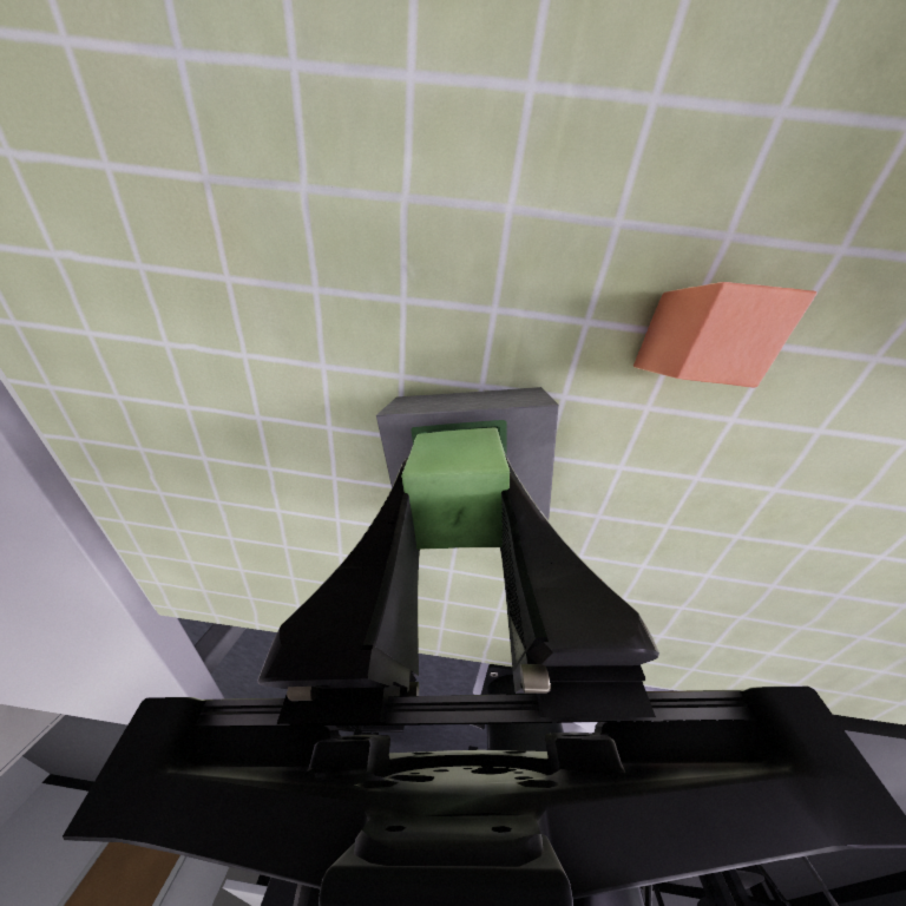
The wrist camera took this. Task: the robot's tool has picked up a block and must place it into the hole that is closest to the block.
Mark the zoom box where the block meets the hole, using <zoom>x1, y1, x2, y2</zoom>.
<zoom>370, 330, 590, 550</zoom>
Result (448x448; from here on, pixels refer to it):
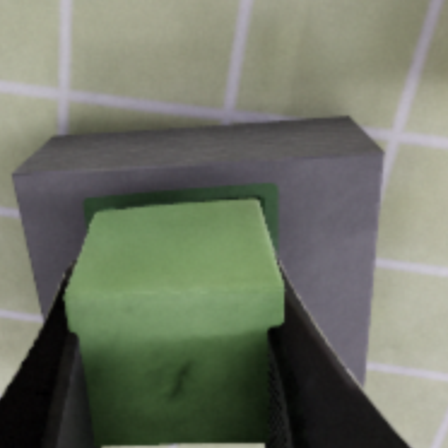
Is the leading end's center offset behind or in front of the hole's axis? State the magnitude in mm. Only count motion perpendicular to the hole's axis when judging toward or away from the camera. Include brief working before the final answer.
Leading end at x=179, y=275, hole at x=183, y=275
Gap along the axis ≈ 12.0 mm
Pushed straight in, it lands at x=182, y=252
Its miss has a component of 22.8 px toward the viewer
Scale that way ≈ 3.6 px/mm
Offset = 22.8 / 3.6 = 6.3 mm
So: in front, 6.3 mm
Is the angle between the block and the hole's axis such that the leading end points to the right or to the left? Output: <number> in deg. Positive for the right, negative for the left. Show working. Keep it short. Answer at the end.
Leading end at x=179, y=275
30 mm back along its center line: x=178, y=356
If it were straight, that would be at x=167, y=357
The difference has a component of 11.0 px to the right
At about 5.71 px/mm, that's 11.0 / 5.71 = 1.9 mm
Its rear end leans asin(1.9 / 30) = 4° that way, so its leading end points to the left
So: -4
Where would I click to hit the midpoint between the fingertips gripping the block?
x=177, y=277
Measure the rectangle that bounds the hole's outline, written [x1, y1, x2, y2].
[92, 195, 266, 343]
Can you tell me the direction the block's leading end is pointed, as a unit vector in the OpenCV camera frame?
[0.02, -0.43, 0.90]
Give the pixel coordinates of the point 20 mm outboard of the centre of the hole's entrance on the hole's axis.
x=177, y=319
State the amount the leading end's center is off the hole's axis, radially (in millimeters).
6.4 mm
